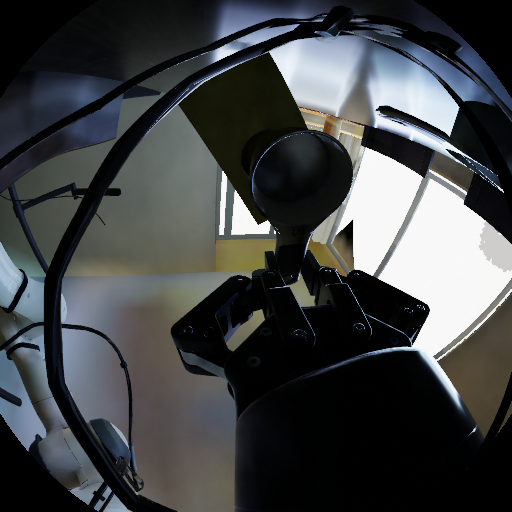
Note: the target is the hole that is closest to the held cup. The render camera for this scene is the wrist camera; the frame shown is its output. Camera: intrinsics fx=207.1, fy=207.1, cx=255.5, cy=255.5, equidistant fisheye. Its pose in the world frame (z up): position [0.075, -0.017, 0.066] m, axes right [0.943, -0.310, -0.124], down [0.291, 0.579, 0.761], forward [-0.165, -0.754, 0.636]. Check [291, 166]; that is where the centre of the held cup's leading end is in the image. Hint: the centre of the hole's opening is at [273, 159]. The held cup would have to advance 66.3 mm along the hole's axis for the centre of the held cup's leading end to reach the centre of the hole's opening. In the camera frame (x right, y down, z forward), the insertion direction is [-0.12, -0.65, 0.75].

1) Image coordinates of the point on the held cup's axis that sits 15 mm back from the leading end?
[298, 175]
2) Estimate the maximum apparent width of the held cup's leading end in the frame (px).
81
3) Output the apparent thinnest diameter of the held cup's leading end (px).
72
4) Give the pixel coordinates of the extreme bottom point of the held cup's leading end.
[287, 201]
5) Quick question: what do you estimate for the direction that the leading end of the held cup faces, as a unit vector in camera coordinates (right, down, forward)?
[-0.13, -0.72, 0.69]
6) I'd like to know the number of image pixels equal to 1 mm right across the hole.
1.0
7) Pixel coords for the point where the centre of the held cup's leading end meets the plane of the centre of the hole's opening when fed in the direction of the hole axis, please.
[272, 147]
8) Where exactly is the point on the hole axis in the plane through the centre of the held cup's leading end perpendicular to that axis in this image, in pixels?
[291, 182]
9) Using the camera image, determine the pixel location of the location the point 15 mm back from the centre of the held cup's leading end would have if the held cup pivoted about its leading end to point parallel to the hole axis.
[298, 173]
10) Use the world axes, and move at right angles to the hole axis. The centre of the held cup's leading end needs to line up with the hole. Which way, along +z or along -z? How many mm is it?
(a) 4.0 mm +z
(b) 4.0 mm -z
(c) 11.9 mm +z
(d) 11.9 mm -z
c
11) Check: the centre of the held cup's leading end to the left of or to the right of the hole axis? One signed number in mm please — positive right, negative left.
-0.6
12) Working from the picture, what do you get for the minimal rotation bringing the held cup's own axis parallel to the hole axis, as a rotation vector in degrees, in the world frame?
[-5, 2, 1]
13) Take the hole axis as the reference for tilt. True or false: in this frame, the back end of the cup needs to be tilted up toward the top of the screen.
True
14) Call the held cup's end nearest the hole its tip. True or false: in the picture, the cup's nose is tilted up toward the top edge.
True
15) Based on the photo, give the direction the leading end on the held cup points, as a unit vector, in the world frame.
[-0.45, -0.89, -0.09]
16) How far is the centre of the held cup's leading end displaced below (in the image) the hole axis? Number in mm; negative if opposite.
-12.1
